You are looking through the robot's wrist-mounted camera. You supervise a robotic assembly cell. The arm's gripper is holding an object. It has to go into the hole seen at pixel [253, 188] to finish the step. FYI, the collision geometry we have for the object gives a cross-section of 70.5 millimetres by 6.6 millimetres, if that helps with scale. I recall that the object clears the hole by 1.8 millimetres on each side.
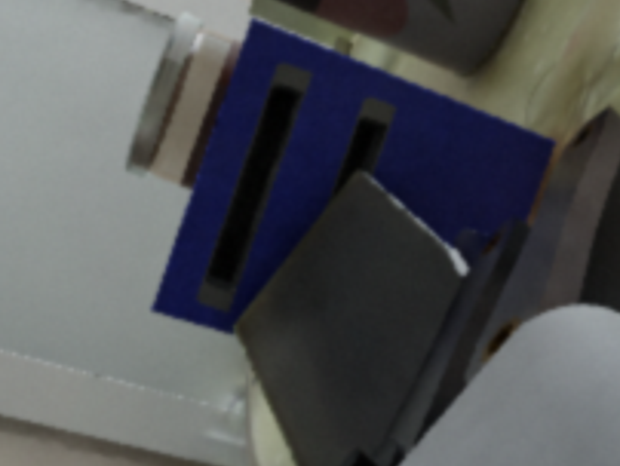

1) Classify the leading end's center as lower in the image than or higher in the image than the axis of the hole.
lower
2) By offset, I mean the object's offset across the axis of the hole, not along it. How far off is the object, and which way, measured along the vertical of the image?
21.8 mm toward the bottom
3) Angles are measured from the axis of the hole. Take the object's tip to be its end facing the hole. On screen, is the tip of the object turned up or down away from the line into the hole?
up
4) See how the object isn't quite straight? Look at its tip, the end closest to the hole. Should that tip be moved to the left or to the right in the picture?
Right
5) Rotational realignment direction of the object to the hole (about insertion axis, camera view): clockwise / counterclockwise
counterclockwise
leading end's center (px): (299, 252)
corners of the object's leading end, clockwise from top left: (356, 166), (369, 176), (245, 334), (230, 326)
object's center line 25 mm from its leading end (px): (324, 286)
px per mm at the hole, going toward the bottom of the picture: 2.9
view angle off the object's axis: 32°
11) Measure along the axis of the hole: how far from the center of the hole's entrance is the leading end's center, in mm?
Hard to tell when looking along the axis: roughly 3 to 29 mm. A side view would help.
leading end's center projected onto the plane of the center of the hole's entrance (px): (297, 248)
